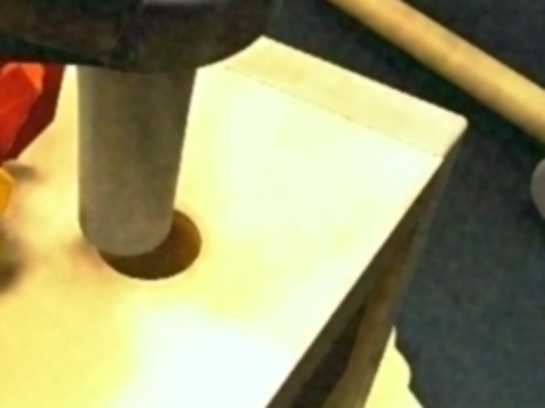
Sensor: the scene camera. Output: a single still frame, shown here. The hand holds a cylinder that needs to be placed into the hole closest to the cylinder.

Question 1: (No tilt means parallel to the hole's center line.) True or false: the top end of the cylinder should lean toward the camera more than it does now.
False

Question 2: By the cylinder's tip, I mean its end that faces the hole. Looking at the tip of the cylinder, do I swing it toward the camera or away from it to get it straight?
Toward

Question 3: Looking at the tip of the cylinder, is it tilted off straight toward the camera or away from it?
Away

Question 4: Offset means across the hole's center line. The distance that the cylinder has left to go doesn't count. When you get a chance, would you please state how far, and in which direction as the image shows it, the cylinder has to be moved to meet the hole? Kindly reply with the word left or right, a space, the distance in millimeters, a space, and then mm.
right 4 mm

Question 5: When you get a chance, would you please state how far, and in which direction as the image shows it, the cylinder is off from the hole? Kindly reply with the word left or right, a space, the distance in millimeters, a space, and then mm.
left 4 mm

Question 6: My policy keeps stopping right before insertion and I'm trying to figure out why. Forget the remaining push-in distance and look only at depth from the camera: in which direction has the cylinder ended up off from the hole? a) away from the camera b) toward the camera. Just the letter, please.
a
